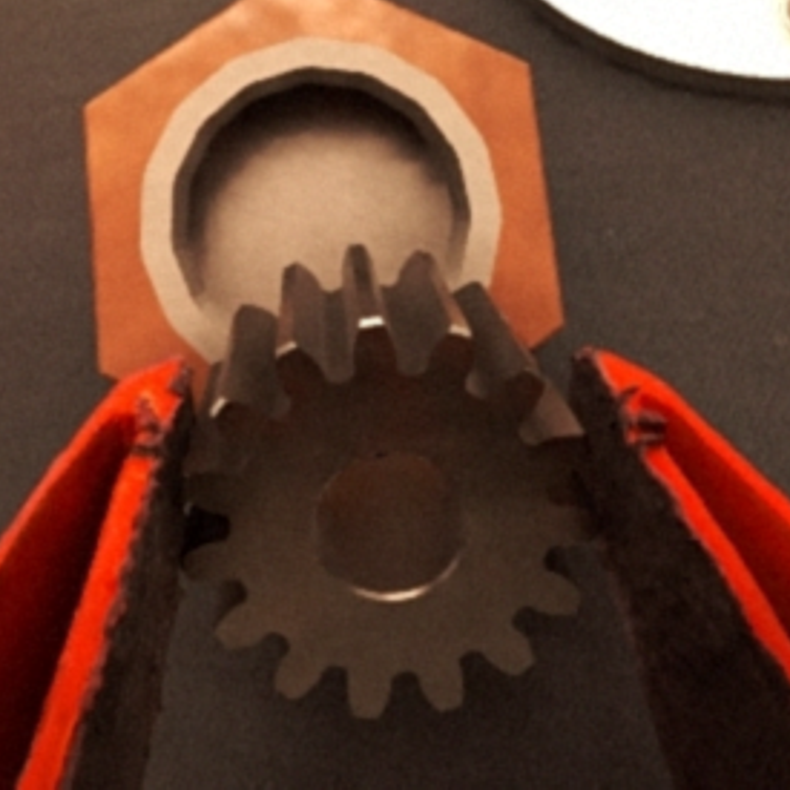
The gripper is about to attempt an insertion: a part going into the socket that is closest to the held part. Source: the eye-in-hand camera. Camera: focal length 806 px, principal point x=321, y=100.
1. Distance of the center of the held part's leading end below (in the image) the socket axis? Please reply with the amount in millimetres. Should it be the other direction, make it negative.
24.1
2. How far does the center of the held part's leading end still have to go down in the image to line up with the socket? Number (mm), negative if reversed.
-24.1
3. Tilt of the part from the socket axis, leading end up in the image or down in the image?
Up
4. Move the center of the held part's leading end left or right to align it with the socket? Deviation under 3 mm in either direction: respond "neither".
Left
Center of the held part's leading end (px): x=370, y=401
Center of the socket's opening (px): x=320, y=214
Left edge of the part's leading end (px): x=207, y=402
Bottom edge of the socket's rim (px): x=320, y=371
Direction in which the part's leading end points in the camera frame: [-0.02, -0.11, 0.99]
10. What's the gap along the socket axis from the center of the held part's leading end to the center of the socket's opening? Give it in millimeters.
Hard to tell from nearly end-on: about 3 to 15 mm. A side view would settle it.
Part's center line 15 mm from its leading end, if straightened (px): x=380, y=432
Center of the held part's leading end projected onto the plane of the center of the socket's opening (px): x=367, y=390
